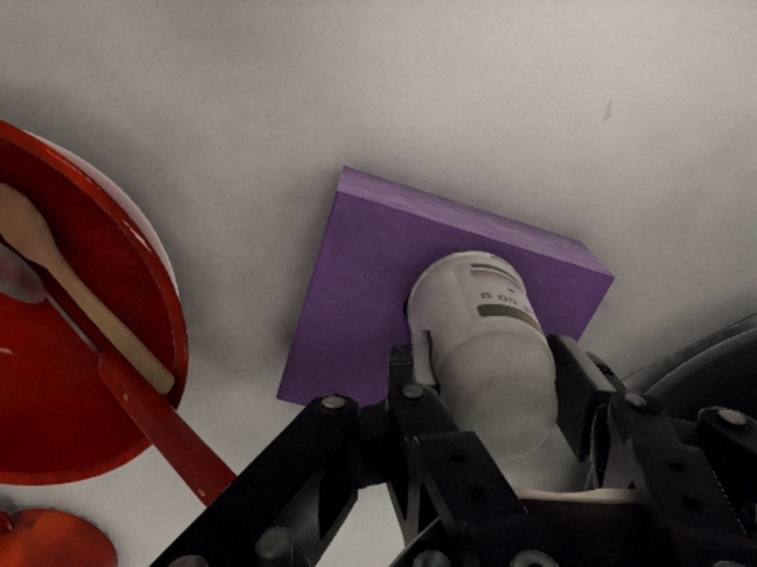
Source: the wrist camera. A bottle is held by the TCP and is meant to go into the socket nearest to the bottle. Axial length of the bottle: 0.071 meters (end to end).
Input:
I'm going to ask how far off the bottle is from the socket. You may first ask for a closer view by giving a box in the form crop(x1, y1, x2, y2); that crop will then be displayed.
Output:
crop(260, 150, 590, 480)
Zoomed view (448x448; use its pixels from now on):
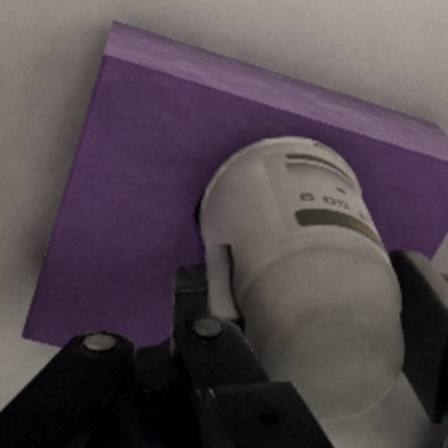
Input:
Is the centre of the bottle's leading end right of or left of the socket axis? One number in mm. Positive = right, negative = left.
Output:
3.2
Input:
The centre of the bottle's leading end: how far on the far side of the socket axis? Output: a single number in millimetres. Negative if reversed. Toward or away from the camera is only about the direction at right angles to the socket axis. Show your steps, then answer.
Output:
Leading end at (279, 213), socket at (272, 227)
Gap along the axis ≈ 4.4 mm
Pushed straight in, it lands at (277, 206)
Its miss has a component of 18.8 px closer to the camera
Scale that way ≈ 2.98 px/mm
Offset = 18.8 / 2.98 = 6.3 mm
So: -6.3
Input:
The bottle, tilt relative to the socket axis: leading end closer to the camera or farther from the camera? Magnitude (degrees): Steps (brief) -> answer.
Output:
Leading end at (279, 213)
50 mm back along its center line: (312, 309)
If it were straight, that would be at (314, 323)
The difference has a component of 14.4 px closer to the camera
At about 3.71 px/mm, that's 14.4 / 3.71 = 3.9 mm
Its tail end leans asin(3.9 / 50) = 4° that way, so its leading end points farther from the camera
So: farther, 4 deg
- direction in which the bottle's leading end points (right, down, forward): [0.02, -0.37, 0.93]
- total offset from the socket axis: 7.1 mm
